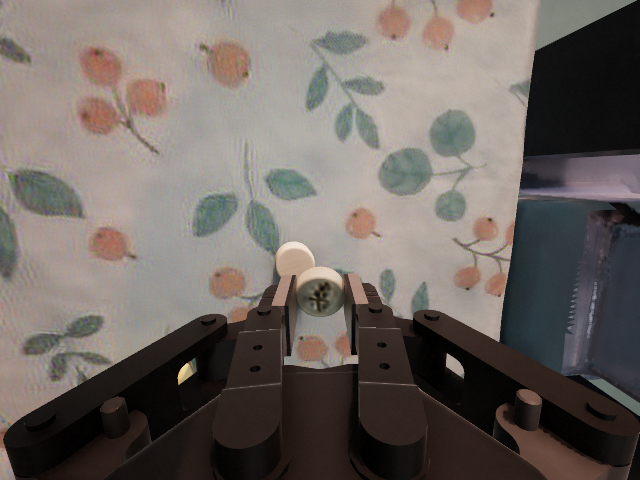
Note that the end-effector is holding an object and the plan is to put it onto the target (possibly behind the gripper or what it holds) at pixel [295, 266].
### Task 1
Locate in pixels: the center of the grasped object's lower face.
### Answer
(320, 286)
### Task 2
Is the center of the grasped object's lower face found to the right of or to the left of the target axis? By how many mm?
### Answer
Right, 11.8 mm
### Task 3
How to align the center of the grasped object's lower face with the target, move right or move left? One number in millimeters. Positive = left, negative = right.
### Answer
11.8
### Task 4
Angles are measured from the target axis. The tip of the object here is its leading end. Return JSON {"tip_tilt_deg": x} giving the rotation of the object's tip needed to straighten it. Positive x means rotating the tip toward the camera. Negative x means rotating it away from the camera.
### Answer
{"tip_tilt_deg": -12}
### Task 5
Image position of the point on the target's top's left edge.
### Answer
(275, 269)
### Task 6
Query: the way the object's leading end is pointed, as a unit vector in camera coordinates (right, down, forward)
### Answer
[0.01, -0.42, 0.91]
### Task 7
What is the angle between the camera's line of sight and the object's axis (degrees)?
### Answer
33°
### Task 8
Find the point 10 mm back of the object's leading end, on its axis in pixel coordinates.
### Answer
(320, 297)
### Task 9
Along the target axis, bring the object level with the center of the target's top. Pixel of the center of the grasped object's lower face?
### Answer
(314, 265)
